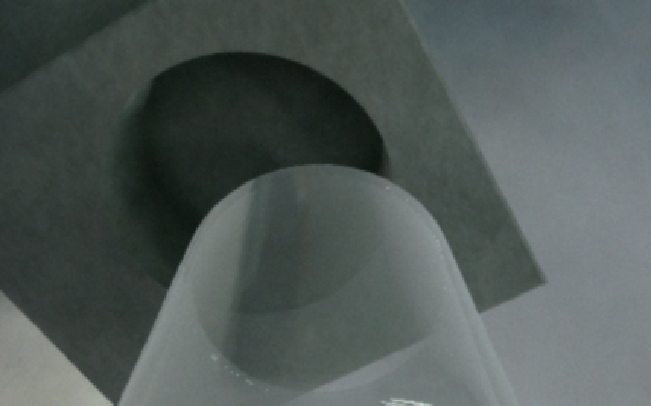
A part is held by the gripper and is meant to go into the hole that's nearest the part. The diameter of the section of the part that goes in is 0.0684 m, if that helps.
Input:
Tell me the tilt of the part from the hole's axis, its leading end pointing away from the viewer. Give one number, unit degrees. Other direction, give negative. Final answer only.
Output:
3

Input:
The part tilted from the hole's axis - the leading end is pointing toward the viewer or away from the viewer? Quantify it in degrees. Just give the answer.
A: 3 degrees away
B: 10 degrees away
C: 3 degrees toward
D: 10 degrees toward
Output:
A

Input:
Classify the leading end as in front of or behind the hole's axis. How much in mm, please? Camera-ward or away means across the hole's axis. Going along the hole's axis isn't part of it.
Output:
behind, 18.4 mm

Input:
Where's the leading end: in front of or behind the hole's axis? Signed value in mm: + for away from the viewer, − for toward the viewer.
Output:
18.4
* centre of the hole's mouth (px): (249, 195)
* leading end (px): (319, 290)
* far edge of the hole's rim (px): (236, 313)
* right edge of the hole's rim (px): (391, 214)
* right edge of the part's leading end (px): (450, 304)
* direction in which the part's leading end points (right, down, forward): [-0.05, -0.35, 0.94]
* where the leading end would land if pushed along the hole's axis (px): (320, 266)
